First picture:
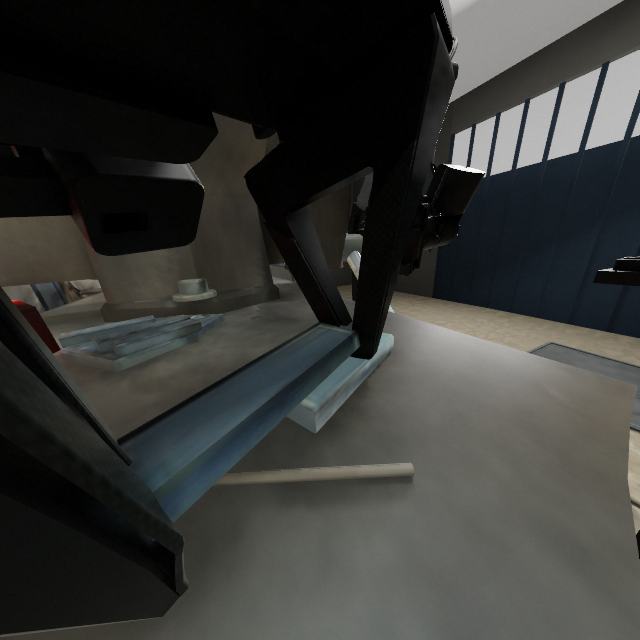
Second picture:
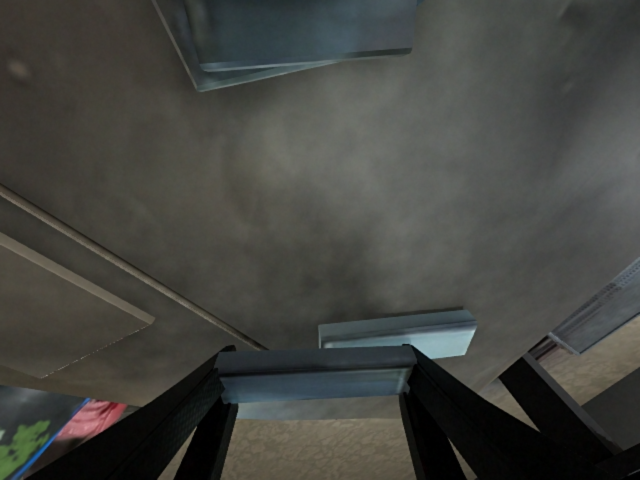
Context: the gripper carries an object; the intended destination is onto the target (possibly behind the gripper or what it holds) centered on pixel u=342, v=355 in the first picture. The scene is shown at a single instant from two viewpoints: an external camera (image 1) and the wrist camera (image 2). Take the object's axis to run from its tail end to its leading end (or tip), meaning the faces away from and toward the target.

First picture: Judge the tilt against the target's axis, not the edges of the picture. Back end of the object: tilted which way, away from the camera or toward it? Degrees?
Toward the camera, 3°
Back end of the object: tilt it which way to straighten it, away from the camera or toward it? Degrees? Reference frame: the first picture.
Away from the camera, 3°
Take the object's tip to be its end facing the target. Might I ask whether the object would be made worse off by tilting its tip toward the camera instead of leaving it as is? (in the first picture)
No
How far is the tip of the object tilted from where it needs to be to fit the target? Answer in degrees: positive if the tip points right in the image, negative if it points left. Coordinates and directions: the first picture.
+3°
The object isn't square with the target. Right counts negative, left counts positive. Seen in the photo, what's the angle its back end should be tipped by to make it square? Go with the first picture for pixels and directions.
-3°
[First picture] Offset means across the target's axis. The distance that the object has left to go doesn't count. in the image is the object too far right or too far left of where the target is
too far left
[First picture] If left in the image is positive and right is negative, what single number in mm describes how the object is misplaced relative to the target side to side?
+21.6 mm
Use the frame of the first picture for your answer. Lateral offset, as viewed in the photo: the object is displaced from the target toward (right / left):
Left
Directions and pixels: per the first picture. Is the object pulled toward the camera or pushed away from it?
pulled
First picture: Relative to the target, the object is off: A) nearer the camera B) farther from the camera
A
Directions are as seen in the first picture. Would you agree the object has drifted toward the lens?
Yes
